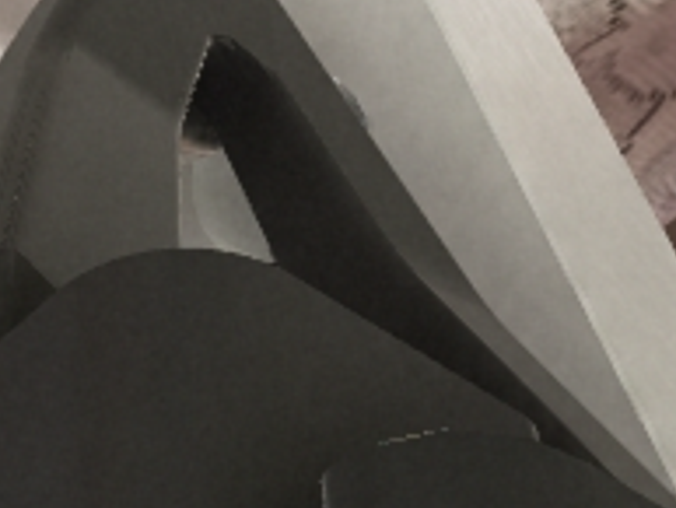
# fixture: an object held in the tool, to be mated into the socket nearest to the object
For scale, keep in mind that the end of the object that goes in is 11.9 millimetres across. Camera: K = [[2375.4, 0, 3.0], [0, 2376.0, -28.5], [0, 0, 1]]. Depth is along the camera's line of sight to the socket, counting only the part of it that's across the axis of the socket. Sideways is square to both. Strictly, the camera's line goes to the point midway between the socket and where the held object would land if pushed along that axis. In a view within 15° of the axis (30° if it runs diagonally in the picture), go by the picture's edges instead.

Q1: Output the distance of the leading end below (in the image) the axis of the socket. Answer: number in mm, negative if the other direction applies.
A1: +0.3
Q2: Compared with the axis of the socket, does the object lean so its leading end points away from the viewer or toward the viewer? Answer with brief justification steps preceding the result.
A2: If it were straight, the object would be seen about 39° from end-on
It's seen about 47° from end-on
Its rear end leans 47 - 39 = 8° away from the viewer, so its leading end points toward the viewer
Answer: toward
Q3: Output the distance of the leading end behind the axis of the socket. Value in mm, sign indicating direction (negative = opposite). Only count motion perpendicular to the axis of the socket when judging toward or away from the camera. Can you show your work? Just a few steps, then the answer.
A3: Leading end at (207, 124), socket at (278, 164)
Gap along the axis ≈ 12.0 mm
Pushed straight in, it lands at (290, 175)
Its miss has a component of 16.1 px toward the viewer
Scale that way ≈ 10.41 px/mm
Offset = 16.1 / 10.41 = 1.5 mm
Answer: -1.5
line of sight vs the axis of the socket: 37°
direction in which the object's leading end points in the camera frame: [0.73, 0.30, 0.61]
